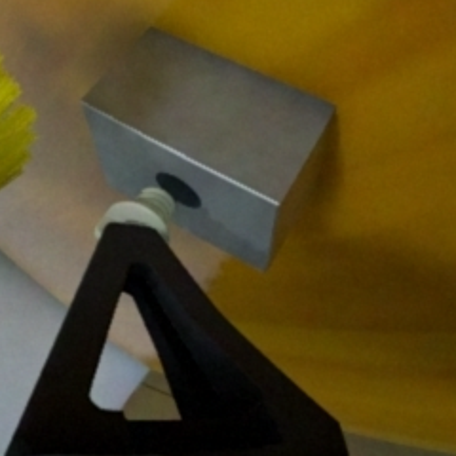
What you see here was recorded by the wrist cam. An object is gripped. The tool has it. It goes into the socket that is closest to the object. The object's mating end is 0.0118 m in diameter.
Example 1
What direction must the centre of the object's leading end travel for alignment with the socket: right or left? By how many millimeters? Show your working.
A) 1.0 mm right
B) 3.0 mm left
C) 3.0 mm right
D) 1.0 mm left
Leading end at (158,200), socket at (178,190)
Gap along the axis ≈ 6.5 mm
Pushed straight in, it lands at (170,184)
Its miss has a component of 9.8 px left
Scale that way ≈ 3.22 px/mm
Offset = 9.8 / 3.22 = 3.0 mm
Answer: C

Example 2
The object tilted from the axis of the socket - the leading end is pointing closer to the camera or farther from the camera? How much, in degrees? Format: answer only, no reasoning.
26° farther
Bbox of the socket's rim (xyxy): [155, 172, 201, 208]
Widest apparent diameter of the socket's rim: 55 px
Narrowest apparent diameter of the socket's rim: 20 px
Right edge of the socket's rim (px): (200,206)
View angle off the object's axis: 44°
